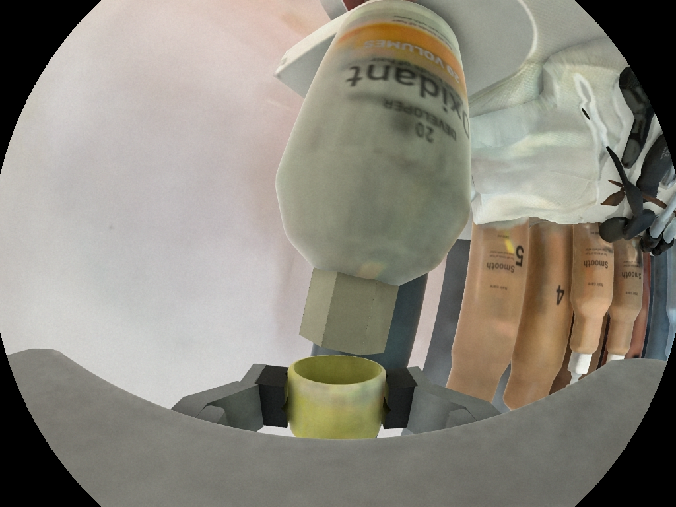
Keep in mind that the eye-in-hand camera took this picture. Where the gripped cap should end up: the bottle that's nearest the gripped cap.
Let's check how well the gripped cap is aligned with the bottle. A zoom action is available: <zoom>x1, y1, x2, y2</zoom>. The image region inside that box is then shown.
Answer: <zoom>240, 290, 410, 460</zoom>
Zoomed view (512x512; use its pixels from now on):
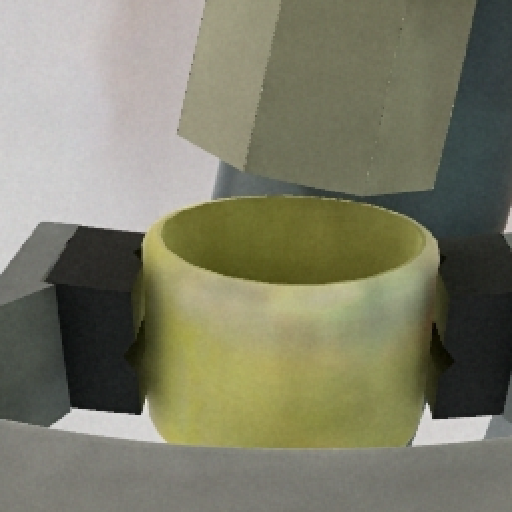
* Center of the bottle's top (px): (306, 152)
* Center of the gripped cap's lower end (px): (291, 233)
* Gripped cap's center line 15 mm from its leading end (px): (287, 344)
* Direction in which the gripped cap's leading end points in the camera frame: [0.03, -0.99, 0.13]
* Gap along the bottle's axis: 10.9 mm
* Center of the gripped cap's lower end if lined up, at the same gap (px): (285, 243)
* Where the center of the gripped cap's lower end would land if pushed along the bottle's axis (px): (312, 146)
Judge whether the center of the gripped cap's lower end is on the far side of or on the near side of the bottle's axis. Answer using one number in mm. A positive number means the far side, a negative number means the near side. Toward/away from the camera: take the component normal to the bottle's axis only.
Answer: 3.7
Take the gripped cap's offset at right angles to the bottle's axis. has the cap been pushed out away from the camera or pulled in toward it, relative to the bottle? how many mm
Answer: pushed out away from the camera, 3.7 mm
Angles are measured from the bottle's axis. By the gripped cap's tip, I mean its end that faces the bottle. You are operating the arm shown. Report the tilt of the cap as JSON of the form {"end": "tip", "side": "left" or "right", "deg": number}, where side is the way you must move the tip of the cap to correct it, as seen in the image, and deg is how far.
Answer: {"end": "tip", "side": "right", "deg": 10}
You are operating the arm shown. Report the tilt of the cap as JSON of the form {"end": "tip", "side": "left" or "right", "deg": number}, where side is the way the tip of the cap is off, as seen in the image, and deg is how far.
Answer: {"end": "tip", "side": "left", "deg": 10}
